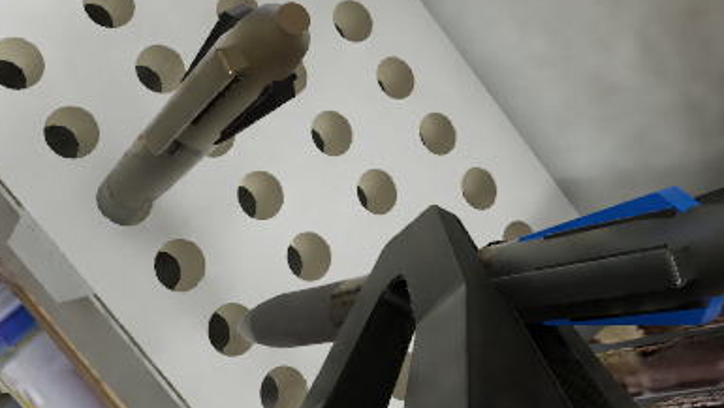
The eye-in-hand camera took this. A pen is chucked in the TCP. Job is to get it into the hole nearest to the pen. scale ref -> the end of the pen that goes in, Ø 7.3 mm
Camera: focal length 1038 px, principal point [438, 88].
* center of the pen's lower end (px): [242, 327]
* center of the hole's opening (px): [233, 329]
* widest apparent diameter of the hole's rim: 54 px
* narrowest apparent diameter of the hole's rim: 50 px
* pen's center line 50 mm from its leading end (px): [356, 308]
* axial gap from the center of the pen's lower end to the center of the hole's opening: 10 mm
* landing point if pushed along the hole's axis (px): [224, 331]

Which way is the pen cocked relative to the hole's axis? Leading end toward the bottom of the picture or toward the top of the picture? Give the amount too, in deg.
up, 0.6°

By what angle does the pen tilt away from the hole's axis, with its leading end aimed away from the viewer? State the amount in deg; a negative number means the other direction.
-1.3

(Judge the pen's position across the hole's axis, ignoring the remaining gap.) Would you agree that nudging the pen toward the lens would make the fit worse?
Yes
